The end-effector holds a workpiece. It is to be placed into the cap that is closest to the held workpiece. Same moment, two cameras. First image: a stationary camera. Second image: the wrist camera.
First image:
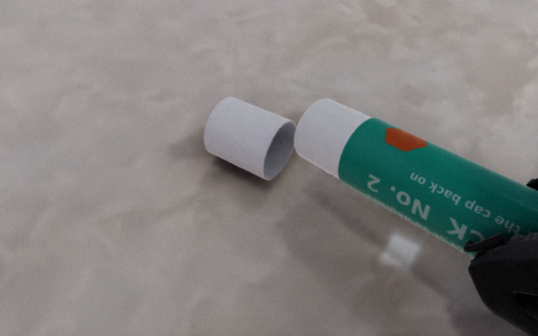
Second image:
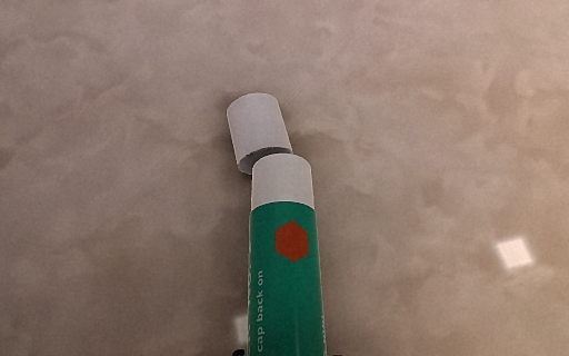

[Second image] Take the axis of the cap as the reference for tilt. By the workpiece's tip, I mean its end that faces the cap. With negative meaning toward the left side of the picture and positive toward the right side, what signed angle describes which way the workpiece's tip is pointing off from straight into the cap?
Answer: +12°
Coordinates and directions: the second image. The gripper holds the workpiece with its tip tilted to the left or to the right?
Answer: The tip is tilted to the right.
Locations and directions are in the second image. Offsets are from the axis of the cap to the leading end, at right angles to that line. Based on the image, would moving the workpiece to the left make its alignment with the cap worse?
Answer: No
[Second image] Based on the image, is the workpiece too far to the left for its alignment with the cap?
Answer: No
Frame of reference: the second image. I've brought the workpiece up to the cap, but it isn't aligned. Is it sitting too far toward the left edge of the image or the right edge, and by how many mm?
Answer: The right edge, 4.3 mm
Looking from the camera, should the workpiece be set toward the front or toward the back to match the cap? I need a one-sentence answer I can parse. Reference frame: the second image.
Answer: It should be set toward the back.
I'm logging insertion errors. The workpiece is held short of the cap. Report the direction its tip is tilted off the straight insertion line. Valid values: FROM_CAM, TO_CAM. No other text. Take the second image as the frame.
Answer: FROM_CAM
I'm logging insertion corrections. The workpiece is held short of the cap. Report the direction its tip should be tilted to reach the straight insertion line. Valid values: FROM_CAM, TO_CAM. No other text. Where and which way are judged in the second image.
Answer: TO_CAM
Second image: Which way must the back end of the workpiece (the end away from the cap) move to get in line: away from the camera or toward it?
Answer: Away from the camera
